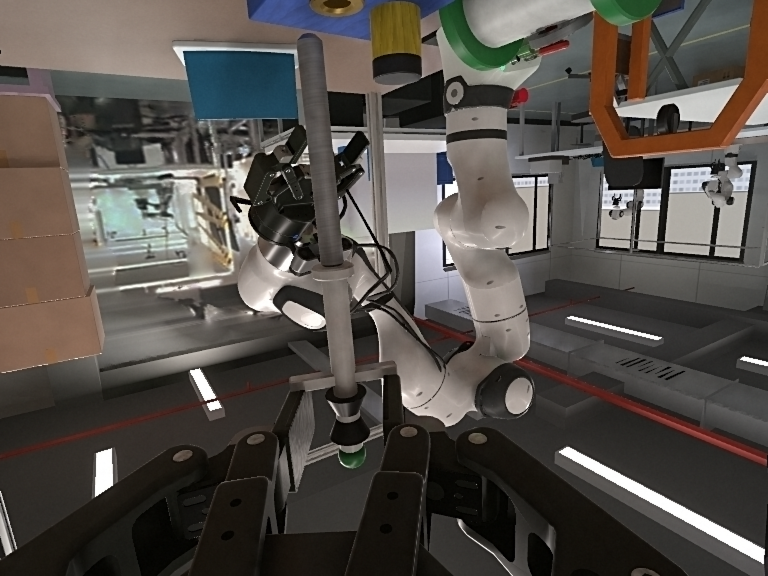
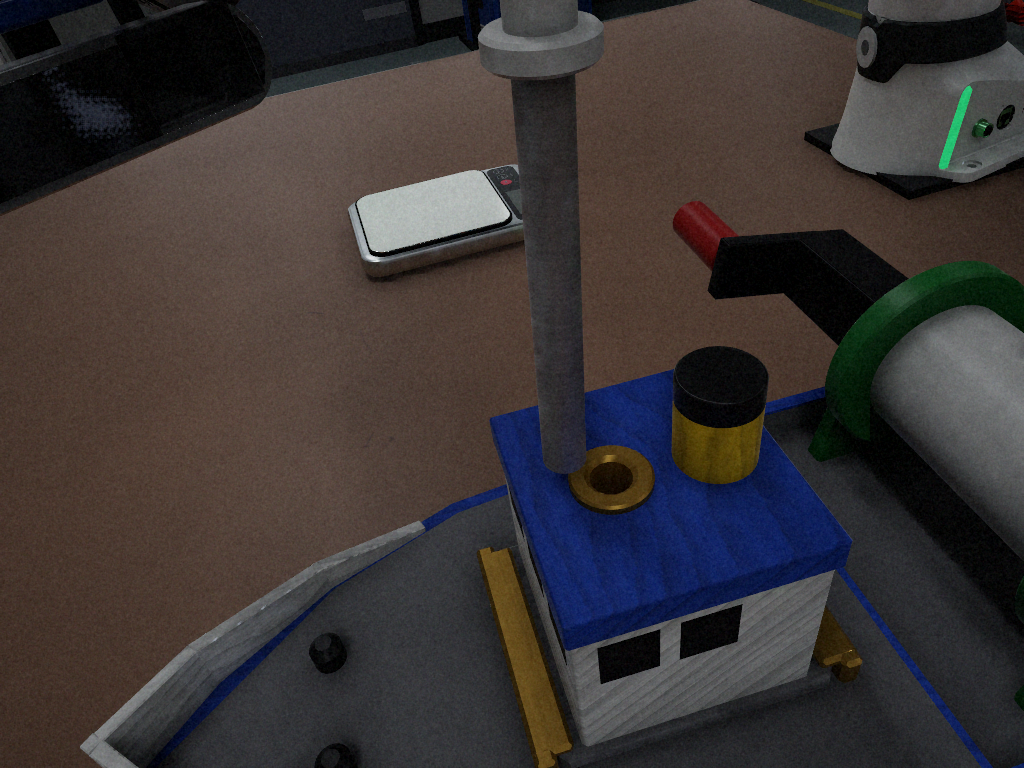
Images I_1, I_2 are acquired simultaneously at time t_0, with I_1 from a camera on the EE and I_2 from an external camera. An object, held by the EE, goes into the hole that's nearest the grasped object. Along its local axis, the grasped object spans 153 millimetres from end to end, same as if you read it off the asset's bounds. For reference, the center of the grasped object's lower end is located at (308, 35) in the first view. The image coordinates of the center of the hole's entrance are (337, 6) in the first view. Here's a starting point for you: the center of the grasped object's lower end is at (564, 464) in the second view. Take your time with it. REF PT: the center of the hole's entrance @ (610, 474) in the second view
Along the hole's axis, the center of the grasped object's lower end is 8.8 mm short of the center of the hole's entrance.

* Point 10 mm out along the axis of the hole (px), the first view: (339, 41)
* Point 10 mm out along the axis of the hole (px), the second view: (608, 438)
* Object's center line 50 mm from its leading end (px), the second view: (551, 222)
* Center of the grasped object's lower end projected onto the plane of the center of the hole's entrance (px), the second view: (568, 495)
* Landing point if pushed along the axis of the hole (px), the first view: (306, 3)

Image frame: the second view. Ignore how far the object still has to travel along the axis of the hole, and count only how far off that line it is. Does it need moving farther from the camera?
Yes.

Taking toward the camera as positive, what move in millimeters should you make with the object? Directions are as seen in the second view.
-4.7 mm

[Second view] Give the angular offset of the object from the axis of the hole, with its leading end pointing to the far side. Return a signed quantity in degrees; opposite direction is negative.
0.3

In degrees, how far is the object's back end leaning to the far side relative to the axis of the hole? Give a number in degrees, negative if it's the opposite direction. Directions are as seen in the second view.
-0.3

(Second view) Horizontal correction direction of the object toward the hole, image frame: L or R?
R

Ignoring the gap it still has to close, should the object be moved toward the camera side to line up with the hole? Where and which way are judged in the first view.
No

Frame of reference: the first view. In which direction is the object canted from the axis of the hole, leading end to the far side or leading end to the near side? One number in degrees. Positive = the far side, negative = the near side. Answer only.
-1.7

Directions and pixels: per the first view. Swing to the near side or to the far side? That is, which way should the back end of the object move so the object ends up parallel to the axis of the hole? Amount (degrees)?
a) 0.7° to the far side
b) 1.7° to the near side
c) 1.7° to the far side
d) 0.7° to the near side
b
